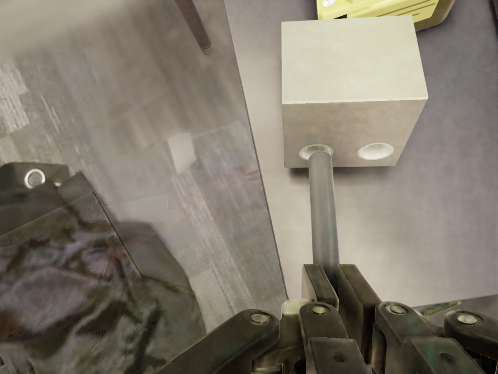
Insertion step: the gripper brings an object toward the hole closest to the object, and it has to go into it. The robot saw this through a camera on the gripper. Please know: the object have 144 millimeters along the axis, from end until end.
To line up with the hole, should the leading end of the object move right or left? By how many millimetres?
1.7 mm left

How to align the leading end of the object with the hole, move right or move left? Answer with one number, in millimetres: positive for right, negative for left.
-1.7

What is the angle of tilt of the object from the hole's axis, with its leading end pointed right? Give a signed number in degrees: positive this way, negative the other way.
-1

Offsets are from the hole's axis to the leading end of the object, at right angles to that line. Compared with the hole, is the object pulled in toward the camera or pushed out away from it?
Pushed out

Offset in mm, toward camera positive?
-1.6 mm

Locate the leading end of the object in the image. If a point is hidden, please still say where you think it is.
(320, 155)

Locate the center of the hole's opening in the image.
(316, 153)

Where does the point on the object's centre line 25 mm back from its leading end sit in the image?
(323, 201)

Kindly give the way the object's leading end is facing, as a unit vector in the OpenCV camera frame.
[0.02, -0.89, 0.45]

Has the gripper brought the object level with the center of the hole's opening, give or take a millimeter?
Yes

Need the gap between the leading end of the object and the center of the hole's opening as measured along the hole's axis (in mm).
0.6
